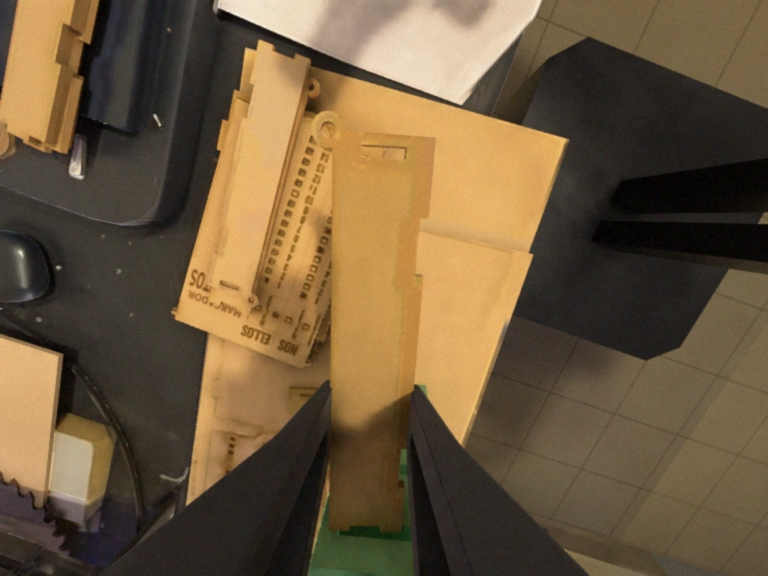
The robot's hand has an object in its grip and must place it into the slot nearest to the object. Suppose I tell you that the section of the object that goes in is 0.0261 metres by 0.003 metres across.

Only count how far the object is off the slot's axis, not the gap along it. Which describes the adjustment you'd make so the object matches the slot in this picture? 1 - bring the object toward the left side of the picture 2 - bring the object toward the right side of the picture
2

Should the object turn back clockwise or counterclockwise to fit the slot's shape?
clockwise

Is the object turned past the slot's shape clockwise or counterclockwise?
counterclockwise

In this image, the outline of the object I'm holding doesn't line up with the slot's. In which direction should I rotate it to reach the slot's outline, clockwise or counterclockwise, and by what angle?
Clockwise, 3°.
